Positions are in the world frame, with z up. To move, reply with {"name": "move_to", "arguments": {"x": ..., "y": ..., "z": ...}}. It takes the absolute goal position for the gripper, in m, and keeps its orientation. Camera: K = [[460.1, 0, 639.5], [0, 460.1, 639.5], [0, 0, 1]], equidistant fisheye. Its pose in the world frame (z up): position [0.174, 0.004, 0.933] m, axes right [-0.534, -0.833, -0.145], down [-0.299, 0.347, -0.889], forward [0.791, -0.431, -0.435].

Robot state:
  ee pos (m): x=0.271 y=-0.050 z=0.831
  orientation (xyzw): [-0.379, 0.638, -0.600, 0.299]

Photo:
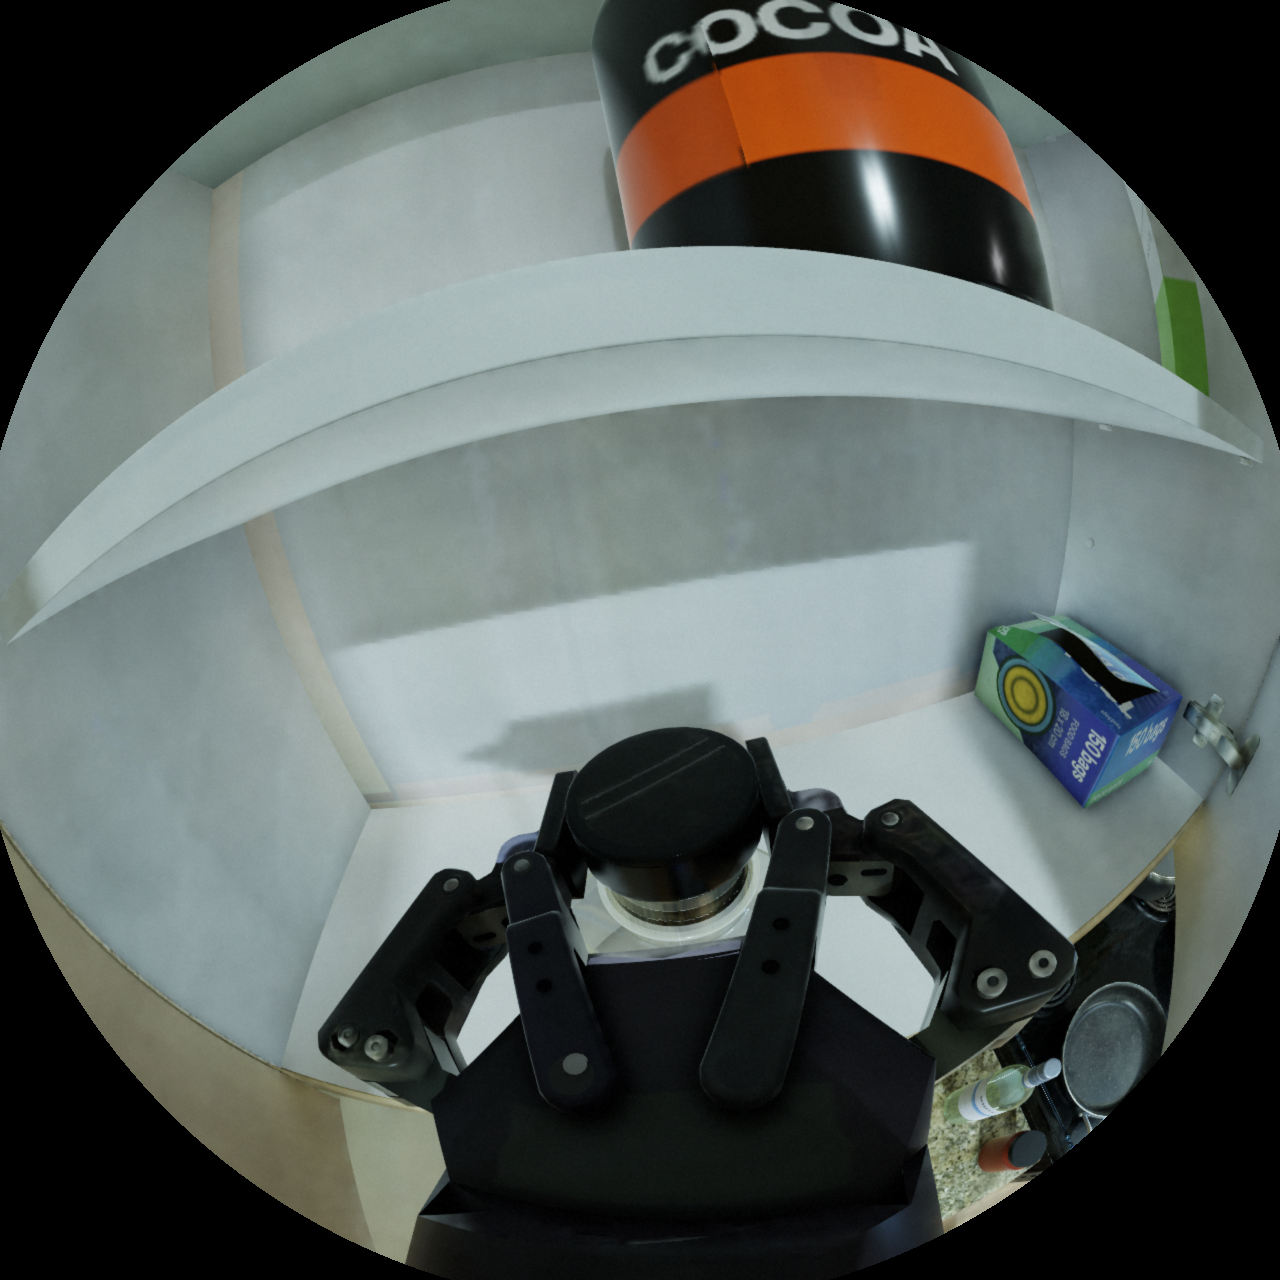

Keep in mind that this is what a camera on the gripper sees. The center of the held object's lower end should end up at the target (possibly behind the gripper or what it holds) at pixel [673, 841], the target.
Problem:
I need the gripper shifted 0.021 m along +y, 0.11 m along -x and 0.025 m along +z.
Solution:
{"name": "move_to", "arguments": {"x": 0.161, "y": -0.029, "z": 0.856}}
